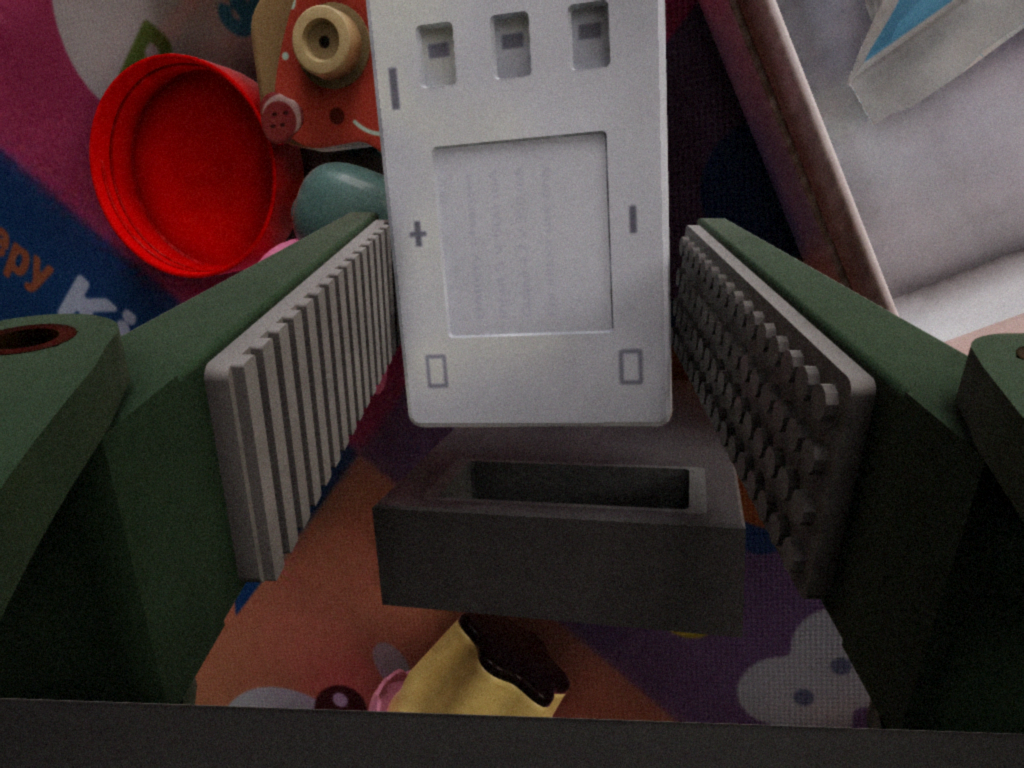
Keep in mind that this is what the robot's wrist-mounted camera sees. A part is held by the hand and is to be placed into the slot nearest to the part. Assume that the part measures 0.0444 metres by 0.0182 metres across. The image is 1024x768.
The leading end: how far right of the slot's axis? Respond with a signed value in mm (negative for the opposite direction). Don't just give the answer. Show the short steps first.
Leading end at (543, 413), slot at (567, 482)
Gap along the axis ≈ 16.1 mm
Pushed straight in, it lands at (547, 498)
Its miss has a component of 20.2 px left
Scale that way ≈ 5.34 px/mm
Offset = 20.2 / 5.34 = 3.8 mm
So: -3.8
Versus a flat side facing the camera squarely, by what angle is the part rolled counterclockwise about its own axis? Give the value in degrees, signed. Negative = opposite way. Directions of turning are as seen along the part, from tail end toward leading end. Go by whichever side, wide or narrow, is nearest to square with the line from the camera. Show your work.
Across its leading end, its midline runs from (426, 414) to (671, 412)
Square to the camera, that would run from (420, 420) to (668, 406)
So it's rolled about 11° clockwise
So: -11
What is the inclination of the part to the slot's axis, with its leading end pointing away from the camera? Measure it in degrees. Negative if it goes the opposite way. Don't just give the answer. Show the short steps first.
If it were straight, the part would be seen about 74° from end-on
It's seen about 75° from end-on
Its tail end leans 75 - 74 = 1° away from the camera, so its leading end points towards the camera
So: -1
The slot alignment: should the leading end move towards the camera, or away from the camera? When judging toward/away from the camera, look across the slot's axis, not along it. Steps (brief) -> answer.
Leading end at (543, 413), slot at (567, 482)
Gap along the axis ≈ 16.1 mm
Pushed straight in, it lands at (547, 498)
Its miss has a component of 15.1 px towards the camera
Scale that way ≈ 2.08 px/mm
Offset = 15.1 / 2.08 = 7.3 mm
So: Away
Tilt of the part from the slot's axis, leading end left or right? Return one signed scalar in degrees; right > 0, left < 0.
+1
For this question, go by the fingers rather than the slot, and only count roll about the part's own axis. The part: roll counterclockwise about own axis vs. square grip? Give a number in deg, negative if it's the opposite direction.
-10
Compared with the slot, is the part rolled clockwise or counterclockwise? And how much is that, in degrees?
Counterclockwise, 2°
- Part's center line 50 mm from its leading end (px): (526, 115)
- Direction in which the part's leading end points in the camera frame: [0.07, 0.97, 0.22]
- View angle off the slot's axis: 68°
